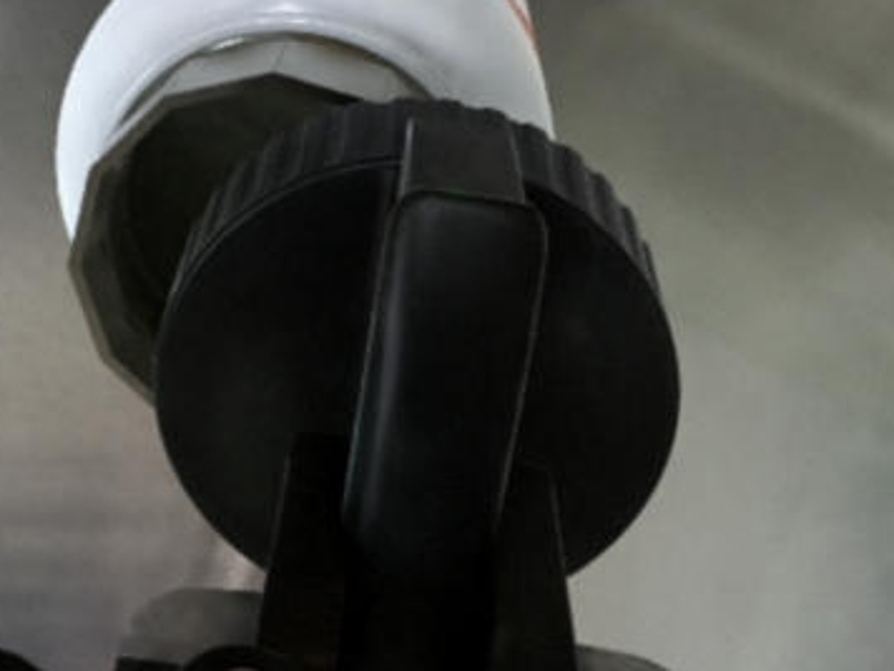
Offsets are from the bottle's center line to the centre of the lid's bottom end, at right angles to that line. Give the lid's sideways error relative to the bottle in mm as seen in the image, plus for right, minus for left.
+21.9 mm
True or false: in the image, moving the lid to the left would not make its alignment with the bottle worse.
True
